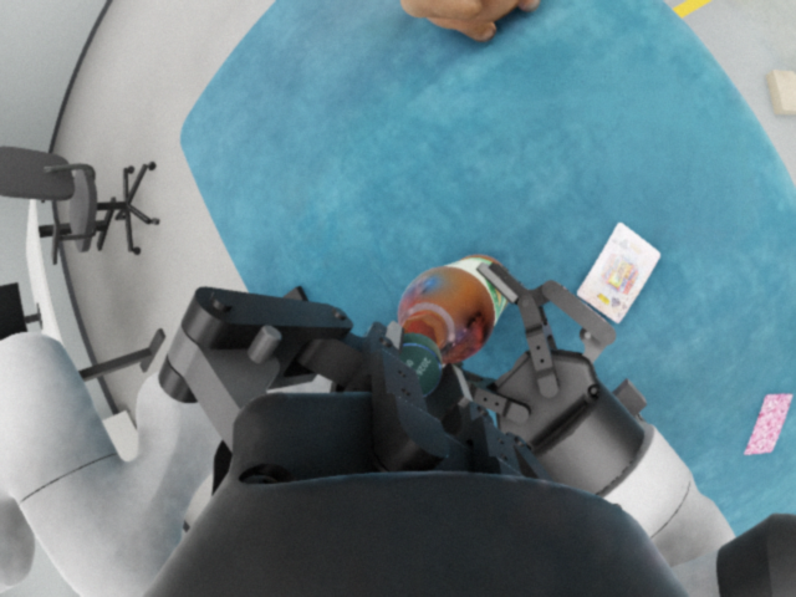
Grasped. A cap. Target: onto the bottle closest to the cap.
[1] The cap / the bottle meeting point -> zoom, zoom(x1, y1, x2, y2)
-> zoom(330, 300, 460, 430)
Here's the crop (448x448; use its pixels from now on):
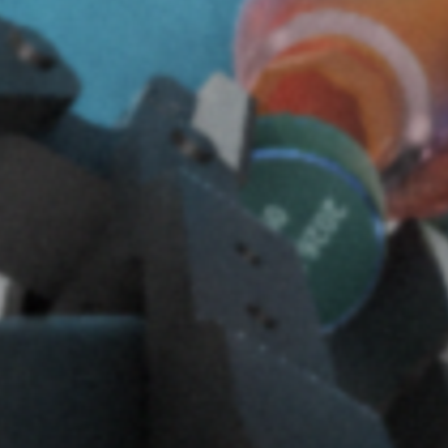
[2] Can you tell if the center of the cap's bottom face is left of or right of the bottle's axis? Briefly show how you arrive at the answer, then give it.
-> Leading end at (284, 207), bottle at (305, 132)
Gap along the axis ≈ 14.9 mm
Pushed straight on, it lands at (317, 174)
Its miss has a component of 12.8 px right
Scale that way ≈ 6.18 px/mm
Offset = 12.8 / 6.18 = 2.1 mm
So: right
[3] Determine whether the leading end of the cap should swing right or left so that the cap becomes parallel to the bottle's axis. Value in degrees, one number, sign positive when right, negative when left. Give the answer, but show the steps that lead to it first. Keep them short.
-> Leading end at (284, 207)
10 mm back along its center line: (281, 233)
If it were straight, that would be at (259, 232)
The difference has a component of 21.8 px right
At about 6.97 px/mm, that's 21.8 / 6.97 = 3.1 mm
Its rear end leans asin(3.1 / 10) = 18° that way, so its leading end points left
So: 18
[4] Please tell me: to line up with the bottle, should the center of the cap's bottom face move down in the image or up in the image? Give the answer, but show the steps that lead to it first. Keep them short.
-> Leading end at (284, 207), bottle at (305, 132)
Gap along the axis ≈ 14.9 mm
Pushed straight on, it lands at (317, 174)
Its miss has a component of 41.3 px down in the image
Scale that way ≈ 6.12 px/mm
Offset = 41.3 / 6.12 = 6.7 mm
So: up
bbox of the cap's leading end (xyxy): [185, 112, 384, 297]
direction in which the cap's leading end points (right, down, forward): [0.08, -0.18, 0.98]
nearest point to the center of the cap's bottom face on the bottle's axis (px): (271, 161)
